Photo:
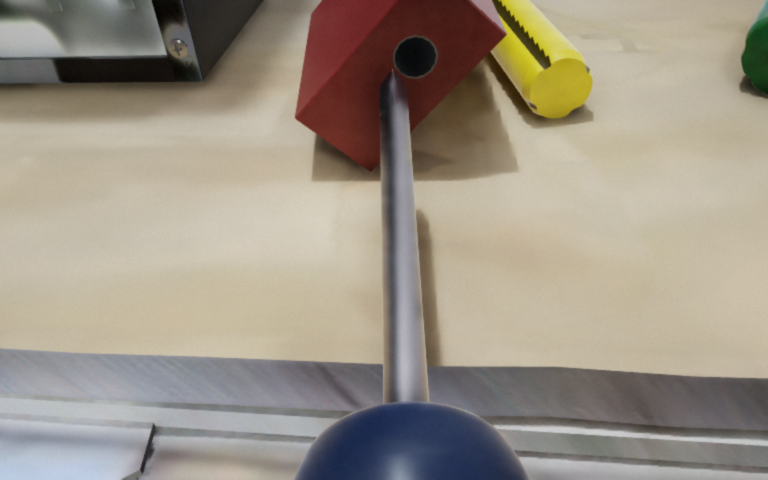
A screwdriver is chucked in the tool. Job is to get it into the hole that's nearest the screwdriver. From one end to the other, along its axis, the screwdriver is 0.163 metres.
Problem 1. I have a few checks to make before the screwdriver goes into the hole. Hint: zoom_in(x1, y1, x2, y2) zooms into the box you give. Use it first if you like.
zoom_in(290, 0, 460, 170)
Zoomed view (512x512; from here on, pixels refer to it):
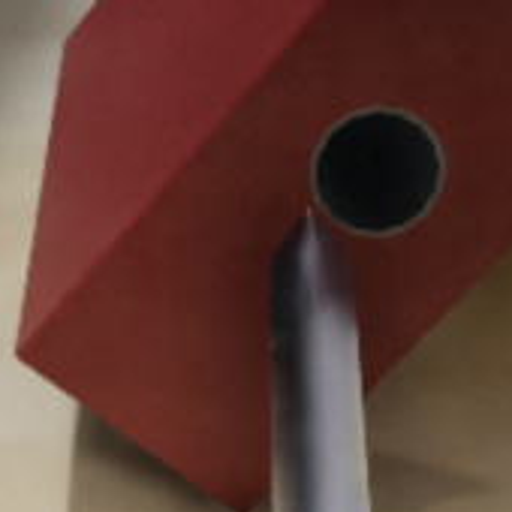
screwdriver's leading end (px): (309, 217)
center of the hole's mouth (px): (377, 173)
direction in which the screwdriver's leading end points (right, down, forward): [-0.01, -0.68, 0.74]
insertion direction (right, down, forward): [-0.03, -0.62, 0.78]
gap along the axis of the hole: 10.5 mm
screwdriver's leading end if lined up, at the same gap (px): (389, 245)
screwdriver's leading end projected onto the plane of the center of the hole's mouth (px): (302, 145)
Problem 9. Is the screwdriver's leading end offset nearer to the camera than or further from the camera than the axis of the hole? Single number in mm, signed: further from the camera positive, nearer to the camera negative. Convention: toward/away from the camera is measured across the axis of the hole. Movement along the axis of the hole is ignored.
-2.5
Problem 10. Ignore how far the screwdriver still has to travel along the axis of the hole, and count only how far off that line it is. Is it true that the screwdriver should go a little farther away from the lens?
Yes
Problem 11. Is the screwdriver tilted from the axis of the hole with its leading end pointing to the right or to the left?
right
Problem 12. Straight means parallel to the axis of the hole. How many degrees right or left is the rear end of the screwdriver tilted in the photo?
2° left.
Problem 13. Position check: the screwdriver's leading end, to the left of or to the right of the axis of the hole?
left
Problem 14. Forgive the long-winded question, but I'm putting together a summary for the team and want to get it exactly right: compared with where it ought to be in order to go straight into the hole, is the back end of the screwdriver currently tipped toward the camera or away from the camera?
Away
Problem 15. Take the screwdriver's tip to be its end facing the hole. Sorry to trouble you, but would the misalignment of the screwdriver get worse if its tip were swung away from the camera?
No
